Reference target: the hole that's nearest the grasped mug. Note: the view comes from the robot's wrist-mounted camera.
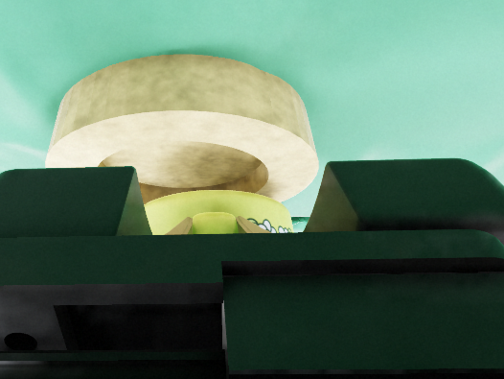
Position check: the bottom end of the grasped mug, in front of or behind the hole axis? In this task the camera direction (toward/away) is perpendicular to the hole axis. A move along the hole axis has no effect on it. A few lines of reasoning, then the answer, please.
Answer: Leading end at [211, 216], hole at [182, 180]
Gap along the axis ≈ 12.1 mm
Pushed straight in, it lands at [210, 193]
Its miss has a component of 13.7 px away from the viewer
Scale that way ≈ 0.67 px/mm
Offset = 13.7 / 0.67 = 20.4 mm
So: behind
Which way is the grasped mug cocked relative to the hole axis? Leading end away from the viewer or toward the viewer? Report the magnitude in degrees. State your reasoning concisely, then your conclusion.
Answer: Leading end at [211, 216]
10 mm back along its center line: [212, 236]
If it were straight, that would be at [212, 236]
The difference has a component of 0.0 px toward the viewer
At about 0.5 px/mm, that's 0.0 / 0.5 = 0.0 mm
Its back end leans asin(0.0 / 10) = 0° that way
So: 0°
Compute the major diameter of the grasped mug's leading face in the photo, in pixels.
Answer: 153 px
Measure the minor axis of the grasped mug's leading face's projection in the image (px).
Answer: 48 px
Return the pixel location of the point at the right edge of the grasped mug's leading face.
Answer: [287, 215]
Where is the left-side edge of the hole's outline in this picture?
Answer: [97, 181]
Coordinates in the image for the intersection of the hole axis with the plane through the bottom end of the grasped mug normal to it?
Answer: [182, 204]
